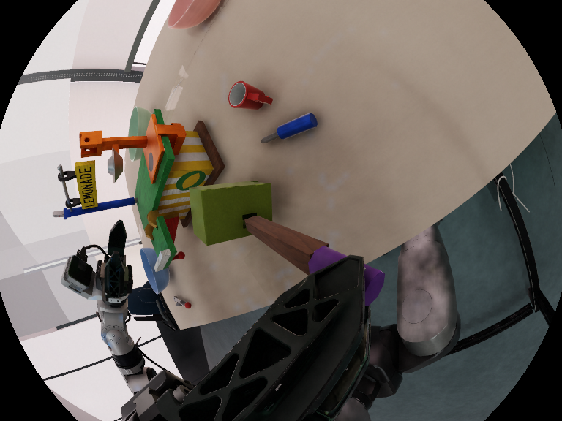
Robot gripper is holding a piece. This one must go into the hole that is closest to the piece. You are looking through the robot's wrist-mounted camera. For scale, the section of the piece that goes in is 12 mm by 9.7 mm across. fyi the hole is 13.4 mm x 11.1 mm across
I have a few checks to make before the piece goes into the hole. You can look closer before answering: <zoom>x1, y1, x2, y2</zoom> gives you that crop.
<zoom>220, 190, 320, 290</zoom>
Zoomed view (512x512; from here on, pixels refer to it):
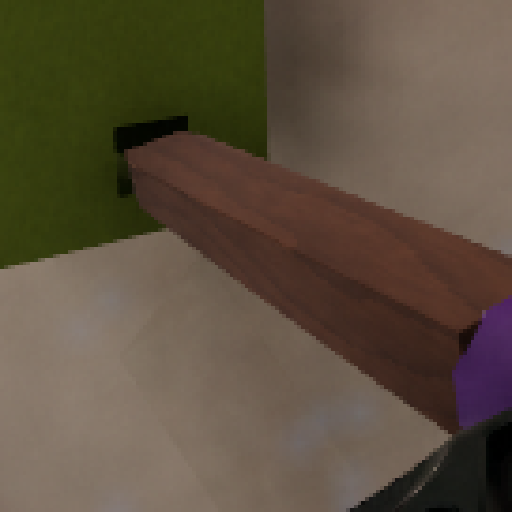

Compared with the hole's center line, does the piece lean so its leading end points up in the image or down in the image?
up

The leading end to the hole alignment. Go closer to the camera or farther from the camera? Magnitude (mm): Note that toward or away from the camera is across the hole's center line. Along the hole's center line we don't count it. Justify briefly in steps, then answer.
Leading end at (155, 161), hole at (153, 155)
Gap along the axis ≈ 10.1 mm
Pushed straight in, it lands at (122, 149)
Its miss has a component of 31.5 px closer to the camera
Scale that way ≈ 5.5 px/mm
Offset = 31.5 / 5.5 = 5.7 mm
Final answer: 5.7 mm farther

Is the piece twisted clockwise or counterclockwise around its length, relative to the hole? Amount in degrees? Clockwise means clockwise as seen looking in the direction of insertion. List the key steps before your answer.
Across its leading end, its midline runs from (126, 173) to (184, 150)
Matched to the hole, that would run from (125, 166) to (185, 156)
So it's rolled about 12° counterclockwise
Final answer: 12 degrees counterclockwise

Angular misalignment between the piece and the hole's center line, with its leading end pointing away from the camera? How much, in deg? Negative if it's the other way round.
+4
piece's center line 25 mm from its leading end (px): (240, 210)
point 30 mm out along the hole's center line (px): (268, 197)
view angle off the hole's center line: 33 degrees
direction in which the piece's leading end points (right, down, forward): [-0.55, -0.20, 0.81]
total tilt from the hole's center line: 6 degrees
